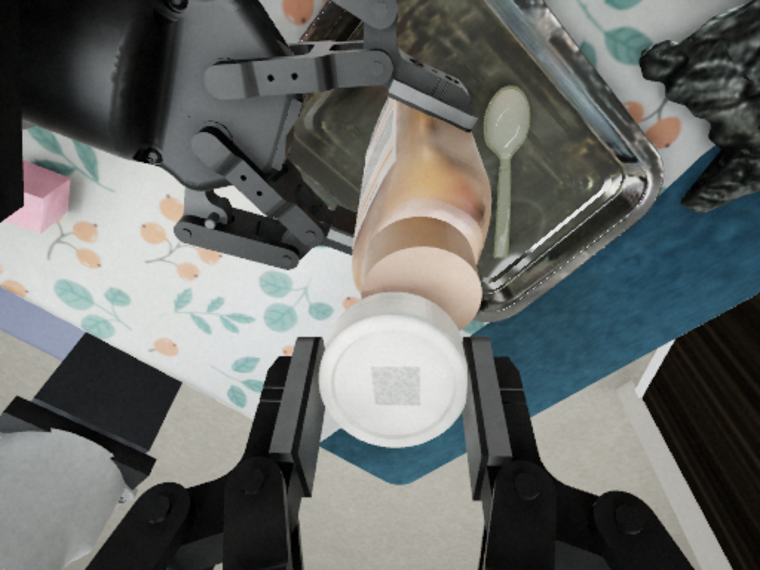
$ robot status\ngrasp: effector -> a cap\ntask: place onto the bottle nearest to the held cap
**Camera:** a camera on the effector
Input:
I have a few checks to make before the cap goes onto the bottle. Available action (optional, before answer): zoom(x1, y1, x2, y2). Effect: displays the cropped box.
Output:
zoom(280, 230, 550, 500)
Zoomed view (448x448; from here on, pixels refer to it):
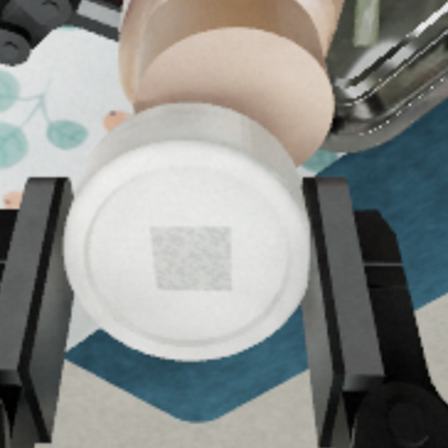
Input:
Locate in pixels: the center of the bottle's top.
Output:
[233, 113]
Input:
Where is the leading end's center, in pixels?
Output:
[189, 207]
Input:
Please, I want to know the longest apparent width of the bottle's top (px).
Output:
200
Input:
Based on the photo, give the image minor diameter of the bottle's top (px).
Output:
157
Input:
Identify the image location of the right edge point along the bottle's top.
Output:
[335, 110]
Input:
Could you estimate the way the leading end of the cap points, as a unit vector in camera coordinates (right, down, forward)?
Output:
[0.06, -0.33, 0.94]
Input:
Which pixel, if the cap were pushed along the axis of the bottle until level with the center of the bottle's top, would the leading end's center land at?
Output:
[190, 166]
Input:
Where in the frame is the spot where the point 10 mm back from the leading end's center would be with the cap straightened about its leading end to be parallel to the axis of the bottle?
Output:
[189, 248]
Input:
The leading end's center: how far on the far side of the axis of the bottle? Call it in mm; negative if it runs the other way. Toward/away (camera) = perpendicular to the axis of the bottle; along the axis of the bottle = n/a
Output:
12.9
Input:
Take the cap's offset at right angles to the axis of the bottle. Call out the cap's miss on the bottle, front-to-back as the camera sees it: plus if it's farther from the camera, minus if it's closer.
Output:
+12.9 mm
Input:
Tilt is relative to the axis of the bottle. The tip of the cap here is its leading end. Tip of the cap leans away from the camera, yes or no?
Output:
Yes
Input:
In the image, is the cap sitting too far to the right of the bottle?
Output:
No
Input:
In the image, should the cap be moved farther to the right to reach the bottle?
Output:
Yes
